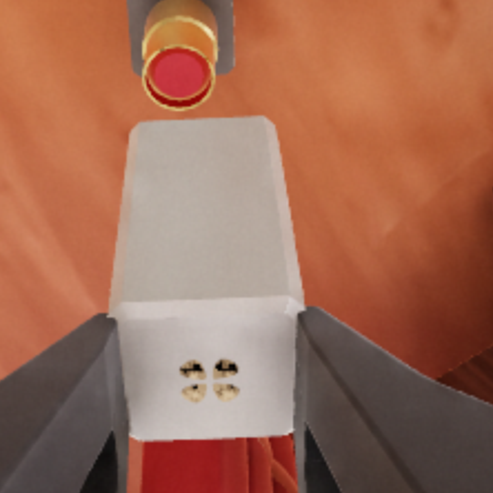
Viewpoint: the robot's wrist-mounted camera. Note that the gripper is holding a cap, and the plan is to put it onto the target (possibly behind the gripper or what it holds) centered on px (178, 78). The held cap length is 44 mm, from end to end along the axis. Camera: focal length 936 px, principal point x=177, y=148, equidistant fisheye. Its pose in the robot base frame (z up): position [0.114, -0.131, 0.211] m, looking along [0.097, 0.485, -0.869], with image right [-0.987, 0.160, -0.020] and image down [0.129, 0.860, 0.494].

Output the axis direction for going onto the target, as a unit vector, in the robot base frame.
[0.00, 0.00, -1.00]
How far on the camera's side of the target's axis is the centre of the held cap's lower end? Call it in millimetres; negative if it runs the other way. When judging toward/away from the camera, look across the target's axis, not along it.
-1.9
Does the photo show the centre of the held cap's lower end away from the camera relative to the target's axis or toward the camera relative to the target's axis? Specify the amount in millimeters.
away, 1.9 mm
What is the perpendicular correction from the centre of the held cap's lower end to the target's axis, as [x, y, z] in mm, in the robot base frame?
[4.3, -2.7, 0.0]
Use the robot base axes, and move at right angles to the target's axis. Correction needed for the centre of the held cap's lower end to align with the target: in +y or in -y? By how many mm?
-y, 2.7 mm
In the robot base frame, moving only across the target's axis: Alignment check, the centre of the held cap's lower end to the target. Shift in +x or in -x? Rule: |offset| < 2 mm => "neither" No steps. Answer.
+x
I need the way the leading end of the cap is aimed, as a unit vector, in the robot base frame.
[0.01, 0.02, -1.00]
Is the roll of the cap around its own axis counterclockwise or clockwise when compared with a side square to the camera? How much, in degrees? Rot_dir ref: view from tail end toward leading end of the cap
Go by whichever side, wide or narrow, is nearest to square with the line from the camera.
counterclockwise, 1 deg
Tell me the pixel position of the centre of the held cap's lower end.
x=205, y=181
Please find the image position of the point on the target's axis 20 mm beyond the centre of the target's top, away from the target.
x=176, y=131
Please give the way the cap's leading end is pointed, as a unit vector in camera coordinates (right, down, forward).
[0.01, -0.48, 0.88]
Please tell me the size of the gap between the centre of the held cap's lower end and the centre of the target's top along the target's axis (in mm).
32.3 mm
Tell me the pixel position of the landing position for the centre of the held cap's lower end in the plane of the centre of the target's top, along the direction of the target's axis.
x=204, y=88
